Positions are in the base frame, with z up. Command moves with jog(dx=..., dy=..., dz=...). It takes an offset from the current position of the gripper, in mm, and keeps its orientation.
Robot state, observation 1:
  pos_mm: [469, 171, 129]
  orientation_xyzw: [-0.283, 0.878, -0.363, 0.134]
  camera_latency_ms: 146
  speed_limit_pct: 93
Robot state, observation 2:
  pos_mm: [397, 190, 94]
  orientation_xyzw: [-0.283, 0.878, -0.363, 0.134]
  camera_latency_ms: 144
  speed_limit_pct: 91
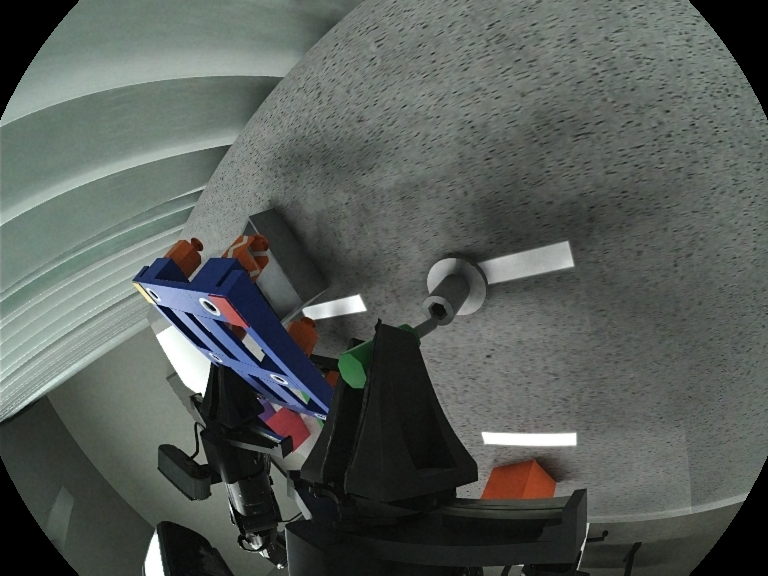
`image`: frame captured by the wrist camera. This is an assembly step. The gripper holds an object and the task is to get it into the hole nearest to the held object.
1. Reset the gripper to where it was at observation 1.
jog(dx=72, dy=-19, dz=35)

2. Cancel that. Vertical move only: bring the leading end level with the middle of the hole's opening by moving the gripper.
jog(dx=0, dy=0, dz=-10)

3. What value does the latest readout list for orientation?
[-0.283, 0.878, -0.363, 0.134]
